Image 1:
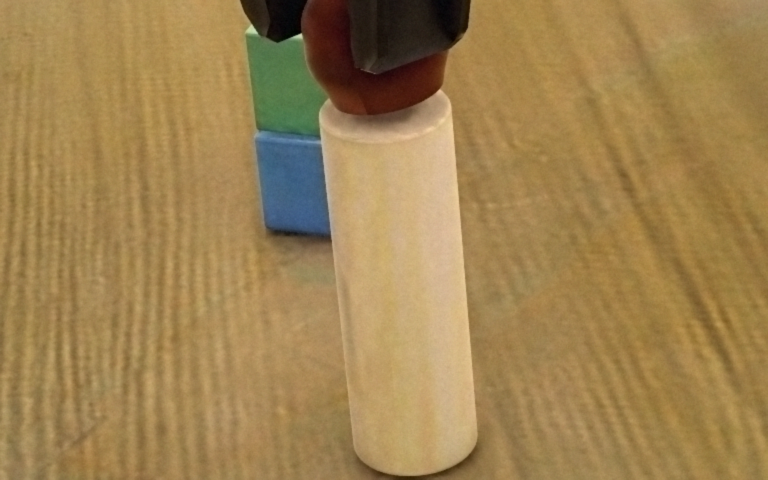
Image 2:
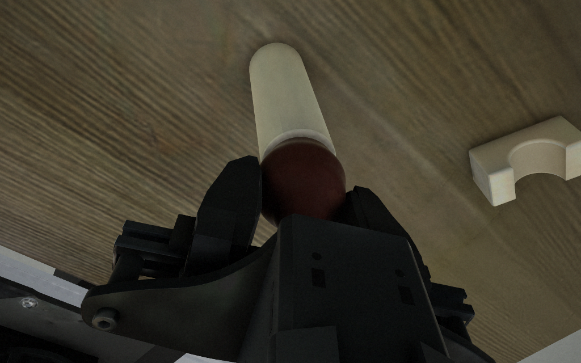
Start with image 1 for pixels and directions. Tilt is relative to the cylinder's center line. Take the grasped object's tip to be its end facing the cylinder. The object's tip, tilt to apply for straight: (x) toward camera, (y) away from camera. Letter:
y
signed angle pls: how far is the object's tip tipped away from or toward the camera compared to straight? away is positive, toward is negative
-4°
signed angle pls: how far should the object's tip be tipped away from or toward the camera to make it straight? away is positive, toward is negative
+4°
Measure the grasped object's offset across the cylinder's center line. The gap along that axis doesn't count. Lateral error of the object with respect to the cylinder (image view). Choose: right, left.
Right
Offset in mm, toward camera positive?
-1.3 mm
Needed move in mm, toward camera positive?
1.3 mm
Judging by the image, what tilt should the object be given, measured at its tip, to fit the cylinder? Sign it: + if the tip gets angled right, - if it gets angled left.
-7°
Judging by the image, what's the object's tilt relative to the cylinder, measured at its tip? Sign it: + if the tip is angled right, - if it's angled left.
7°
